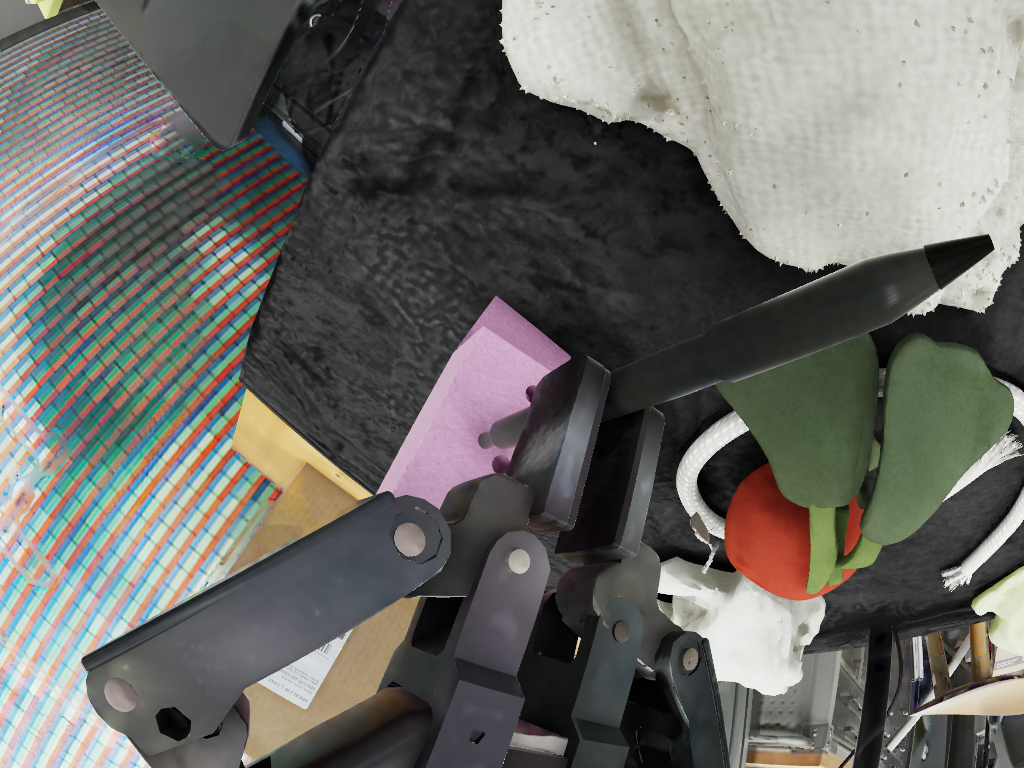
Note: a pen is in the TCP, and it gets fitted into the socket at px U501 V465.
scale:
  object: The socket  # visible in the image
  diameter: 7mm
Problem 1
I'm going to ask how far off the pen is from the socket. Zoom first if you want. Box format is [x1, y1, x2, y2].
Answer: [430, 370, 560, 500]
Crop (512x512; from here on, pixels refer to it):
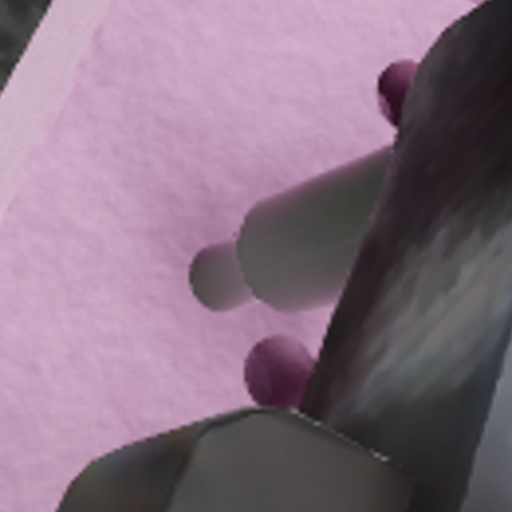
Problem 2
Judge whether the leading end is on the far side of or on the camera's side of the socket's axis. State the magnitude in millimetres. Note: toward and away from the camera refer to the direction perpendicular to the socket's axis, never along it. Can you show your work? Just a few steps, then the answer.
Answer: Leading end at [220, 278], socket at [281, 374]
Gap along the axis ≈ 2.7 mm
Pushed straight in, it lands at [209, 282]
Its miss has a component of 45.9 px towards the camera
Scale that way ≈ 10.57 px/mm
Offset = 45.9 / 10.57 = 4.3 mm
Final answer: 4.3 mm to the camera's side
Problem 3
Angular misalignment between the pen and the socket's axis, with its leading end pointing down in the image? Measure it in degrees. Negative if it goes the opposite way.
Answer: 1
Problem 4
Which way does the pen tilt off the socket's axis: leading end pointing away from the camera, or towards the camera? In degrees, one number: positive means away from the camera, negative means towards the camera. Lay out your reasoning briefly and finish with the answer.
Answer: If it were straight, the pen would be seen about 24° from end-on
It's seen about 28° from end-on
Its rear end leans 28 - 24 = 4° away from the camera, so its leading end points towards the camera
Final answer: -4
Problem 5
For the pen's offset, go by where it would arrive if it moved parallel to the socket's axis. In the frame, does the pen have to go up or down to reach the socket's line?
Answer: It has to go down in the frame.
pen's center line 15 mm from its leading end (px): [305, 248]
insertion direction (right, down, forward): [-0.43, 0.23, 0.87]
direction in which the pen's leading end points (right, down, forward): [-0.48, 0.26, 0.84]
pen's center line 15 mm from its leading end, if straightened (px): [294, 253]
